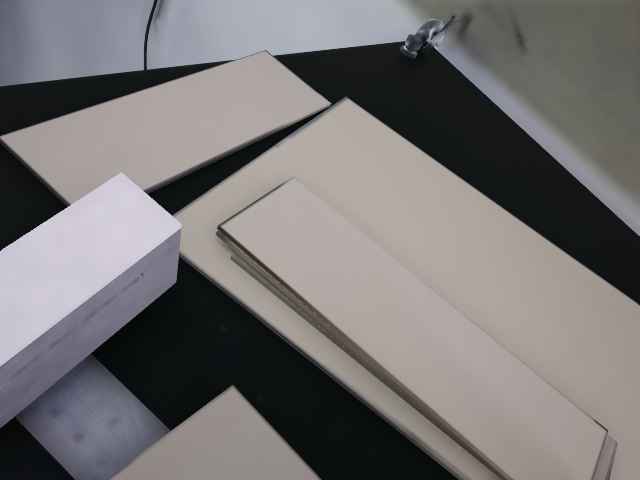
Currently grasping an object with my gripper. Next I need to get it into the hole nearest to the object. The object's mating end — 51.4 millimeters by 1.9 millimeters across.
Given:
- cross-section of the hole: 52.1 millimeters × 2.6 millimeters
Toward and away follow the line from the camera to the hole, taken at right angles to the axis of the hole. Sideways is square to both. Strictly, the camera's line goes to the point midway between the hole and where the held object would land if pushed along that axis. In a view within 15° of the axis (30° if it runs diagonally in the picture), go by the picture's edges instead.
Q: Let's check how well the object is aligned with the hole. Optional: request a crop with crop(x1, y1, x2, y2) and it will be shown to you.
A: crop(0, 160, 320, 480)
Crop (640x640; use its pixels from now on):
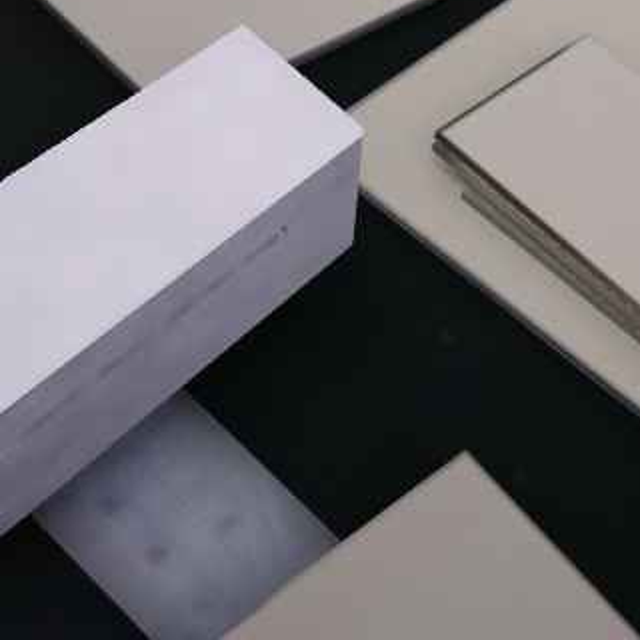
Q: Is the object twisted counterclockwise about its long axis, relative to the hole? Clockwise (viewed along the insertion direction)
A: no
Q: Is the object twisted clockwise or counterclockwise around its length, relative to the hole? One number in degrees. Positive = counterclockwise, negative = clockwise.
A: -13
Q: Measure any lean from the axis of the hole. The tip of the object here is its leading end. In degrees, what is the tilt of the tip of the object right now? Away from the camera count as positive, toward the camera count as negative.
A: +6°
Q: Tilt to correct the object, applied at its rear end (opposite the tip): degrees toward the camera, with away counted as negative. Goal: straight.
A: -6°
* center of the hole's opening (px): (131,351)
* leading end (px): (313,564)
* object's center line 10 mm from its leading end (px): (365,625)
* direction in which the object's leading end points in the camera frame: [-0.71, -0.64, 0.30]
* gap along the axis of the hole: 36.3 mm
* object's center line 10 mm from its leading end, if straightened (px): (371,620)
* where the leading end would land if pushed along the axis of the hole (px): (115,372)
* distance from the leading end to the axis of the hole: 3.5 mm
